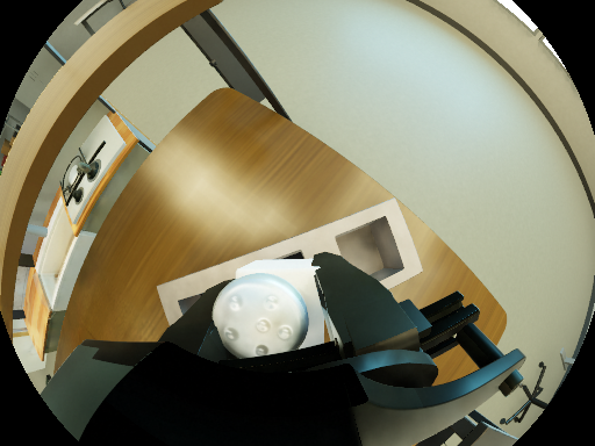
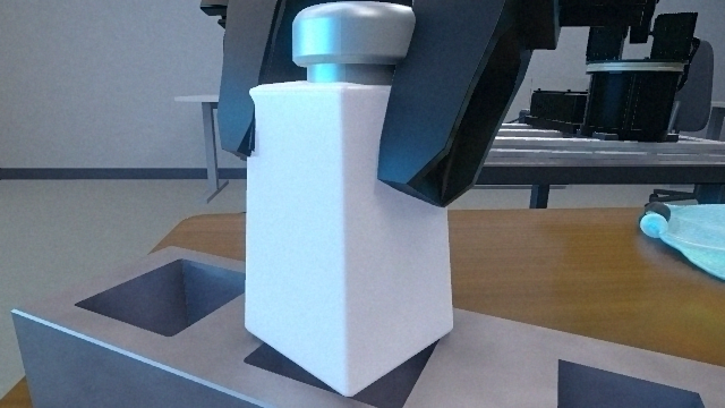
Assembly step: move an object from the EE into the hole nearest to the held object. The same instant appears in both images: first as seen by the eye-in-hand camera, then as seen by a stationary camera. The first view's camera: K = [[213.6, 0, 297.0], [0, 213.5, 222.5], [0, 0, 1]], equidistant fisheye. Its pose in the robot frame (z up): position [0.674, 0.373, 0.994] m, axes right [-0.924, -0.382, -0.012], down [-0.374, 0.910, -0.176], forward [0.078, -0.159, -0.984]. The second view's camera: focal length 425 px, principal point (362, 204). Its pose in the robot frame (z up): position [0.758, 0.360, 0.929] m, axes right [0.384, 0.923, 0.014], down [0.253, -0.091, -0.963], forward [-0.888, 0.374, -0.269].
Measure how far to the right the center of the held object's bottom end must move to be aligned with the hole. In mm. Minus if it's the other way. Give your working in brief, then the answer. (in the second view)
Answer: Leading end at (349, 330), hole at (354, 339)
Gap along the axis ≈ 1.2 mm
Pushed straight in, it lands at (349, 334)
Its miss has a component of 4.6 px to the left
Scale that way ≈ 4.27 px/mm
Offset = 4.6 / 4.27 = 1.1 mm
Answer: +1.1
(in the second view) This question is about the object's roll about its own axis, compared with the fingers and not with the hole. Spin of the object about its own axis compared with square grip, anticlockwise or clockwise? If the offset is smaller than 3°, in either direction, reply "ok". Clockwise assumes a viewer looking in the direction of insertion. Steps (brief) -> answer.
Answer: Across its leading end, its midline runs from (301, 304) to (410, 362)
Square in the fingers, that would run from (290, 310) to (420, 353)
So it's rolled about 13° clockwise
Answer: Clockwise
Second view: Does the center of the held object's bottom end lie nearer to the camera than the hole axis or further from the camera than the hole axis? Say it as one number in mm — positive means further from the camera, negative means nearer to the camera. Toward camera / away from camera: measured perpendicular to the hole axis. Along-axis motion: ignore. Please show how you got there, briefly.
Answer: Leading end at (349, 330), hole at (354, 339)
Gap along the axis ≈ 1.2 mm
Pushed straight in, it lands at (349, 334)
Its miss has a component of 4.7 px further from the camera
Scale that way ≈ 2.44 px/mm
Offset = 4.7 / 2.44 = 1.9 mm
Answer: +1.9
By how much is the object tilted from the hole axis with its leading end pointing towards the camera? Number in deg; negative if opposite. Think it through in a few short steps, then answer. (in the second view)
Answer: If it were straight, the object would be seen about 58° from end-on
It's seen about 59° from end-on
Its back end leans 59 - 58 = 1° further from the camera, so its leading end points nearer to the camera
Answer: +1
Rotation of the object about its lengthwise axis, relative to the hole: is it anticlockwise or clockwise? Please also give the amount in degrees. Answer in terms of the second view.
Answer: 19° clockwise
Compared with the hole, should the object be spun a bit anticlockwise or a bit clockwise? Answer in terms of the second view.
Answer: anticlockwise
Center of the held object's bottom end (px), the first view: (285, 290)
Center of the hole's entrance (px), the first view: (282, 288)
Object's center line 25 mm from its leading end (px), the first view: (283, 298)
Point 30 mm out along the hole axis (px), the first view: (276, 297)
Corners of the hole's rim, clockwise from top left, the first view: (242, 270), (301, 248), (323, 306), (264, 326)
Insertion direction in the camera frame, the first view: [0.01, 0.18, 0.98]
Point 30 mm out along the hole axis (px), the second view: (355, 215)
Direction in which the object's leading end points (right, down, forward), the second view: [-0.01, 0.97, 0.25]
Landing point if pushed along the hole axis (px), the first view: (286, 289)
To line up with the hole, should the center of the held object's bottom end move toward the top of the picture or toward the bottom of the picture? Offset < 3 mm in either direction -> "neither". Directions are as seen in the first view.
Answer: neither
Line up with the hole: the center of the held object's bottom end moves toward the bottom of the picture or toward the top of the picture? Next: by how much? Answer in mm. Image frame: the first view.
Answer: 0.6 mm up
